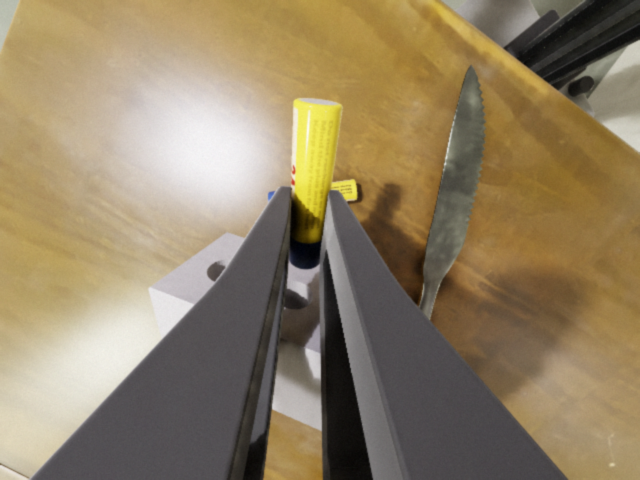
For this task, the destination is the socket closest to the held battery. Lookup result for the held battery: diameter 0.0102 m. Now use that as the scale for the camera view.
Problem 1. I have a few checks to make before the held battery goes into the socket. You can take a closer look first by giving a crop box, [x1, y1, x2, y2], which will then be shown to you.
[210, 100, 450, 340]
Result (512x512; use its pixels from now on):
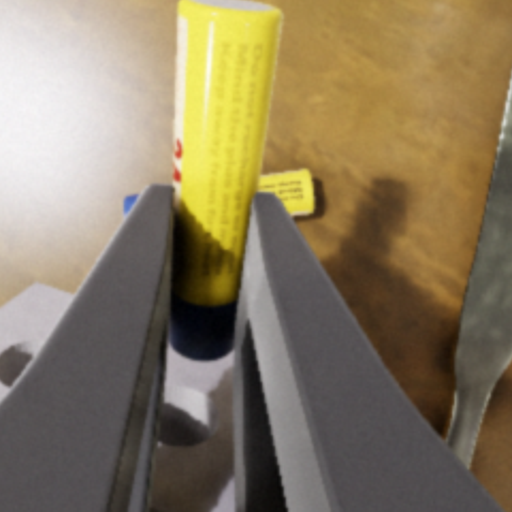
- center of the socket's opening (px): (179, 414)
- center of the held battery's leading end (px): (201, 343)
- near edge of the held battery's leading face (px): (198, 368)
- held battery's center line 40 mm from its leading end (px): (227, 49)
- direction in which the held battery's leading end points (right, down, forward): [-0.10, 0.80, 0.59]
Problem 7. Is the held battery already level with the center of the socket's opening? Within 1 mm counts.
no
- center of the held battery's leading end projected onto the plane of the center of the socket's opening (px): (189, 414)
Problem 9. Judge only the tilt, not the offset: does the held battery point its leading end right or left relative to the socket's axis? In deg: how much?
right, 4°
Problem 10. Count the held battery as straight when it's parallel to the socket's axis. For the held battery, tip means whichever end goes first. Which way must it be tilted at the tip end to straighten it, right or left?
left
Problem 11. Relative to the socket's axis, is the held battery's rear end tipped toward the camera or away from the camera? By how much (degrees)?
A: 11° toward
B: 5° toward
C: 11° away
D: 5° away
B
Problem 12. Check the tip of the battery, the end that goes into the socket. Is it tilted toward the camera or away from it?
Away from it
